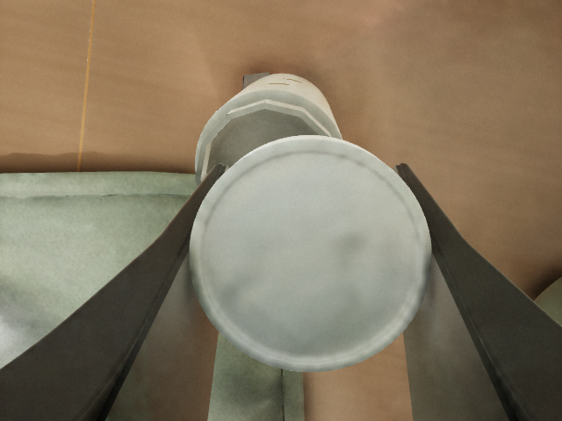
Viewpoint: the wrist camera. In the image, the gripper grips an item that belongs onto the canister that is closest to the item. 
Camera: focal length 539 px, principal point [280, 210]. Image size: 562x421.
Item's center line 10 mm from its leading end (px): [309, 258]

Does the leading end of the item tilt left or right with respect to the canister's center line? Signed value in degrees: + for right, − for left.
0.9

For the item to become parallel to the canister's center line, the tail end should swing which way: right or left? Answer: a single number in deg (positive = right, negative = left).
0.9

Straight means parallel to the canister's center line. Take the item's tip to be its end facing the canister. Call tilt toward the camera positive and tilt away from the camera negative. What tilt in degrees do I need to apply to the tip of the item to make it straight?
+6.2°

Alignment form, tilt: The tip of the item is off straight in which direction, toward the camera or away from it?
The tip is off straight by 6.2° away from the camera.
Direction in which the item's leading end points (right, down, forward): [0.05, -0.19, 0.98]
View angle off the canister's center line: 14.3°

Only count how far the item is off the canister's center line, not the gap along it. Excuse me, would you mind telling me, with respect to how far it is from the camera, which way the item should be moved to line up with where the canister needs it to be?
Nearer the camera

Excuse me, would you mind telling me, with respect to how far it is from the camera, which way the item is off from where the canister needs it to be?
Too far from the camera
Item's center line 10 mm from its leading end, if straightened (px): [309, 264]
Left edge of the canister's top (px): [195, 168]
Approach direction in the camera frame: [0.04, -0.30, 0.95]
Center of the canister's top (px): [267, 177]
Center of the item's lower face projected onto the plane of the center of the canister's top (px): [308, 199]
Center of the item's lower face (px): [308, 243]

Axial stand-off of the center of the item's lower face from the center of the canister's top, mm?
Unclear from nearly end-on: probably 21 to 35 mm. A look from the side would help.
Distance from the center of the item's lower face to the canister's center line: 11.3 mm
